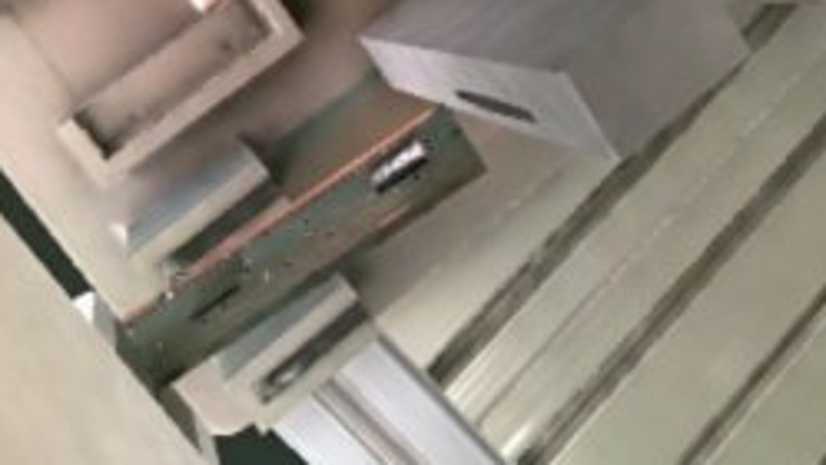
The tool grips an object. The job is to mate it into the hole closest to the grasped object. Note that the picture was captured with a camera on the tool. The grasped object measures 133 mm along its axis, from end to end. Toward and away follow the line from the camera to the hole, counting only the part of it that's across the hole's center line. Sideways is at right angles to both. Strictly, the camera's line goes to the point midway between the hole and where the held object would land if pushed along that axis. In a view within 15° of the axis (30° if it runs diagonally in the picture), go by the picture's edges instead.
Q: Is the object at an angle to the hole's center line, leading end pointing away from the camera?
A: No
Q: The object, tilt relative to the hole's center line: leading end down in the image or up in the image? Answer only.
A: Down
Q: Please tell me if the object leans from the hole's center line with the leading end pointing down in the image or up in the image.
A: Down
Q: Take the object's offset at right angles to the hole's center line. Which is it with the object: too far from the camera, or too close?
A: Too close to the camera, 19.7 mm.
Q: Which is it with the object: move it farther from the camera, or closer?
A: Move it farther from the camera, 19.7 mm.
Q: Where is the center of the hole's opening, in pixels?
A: (490,104)
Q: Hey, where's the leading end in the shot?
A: (463,131)
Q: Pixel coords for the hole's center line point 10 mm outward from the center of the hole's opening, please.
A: (449,137)
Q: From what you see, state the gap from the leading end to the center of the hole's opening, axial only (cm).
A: 1.20 cm
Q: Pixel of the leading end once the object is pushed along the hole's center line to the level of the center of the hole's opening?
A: (519,86)
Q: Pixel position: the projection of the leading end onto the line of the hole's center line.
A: (440,144)
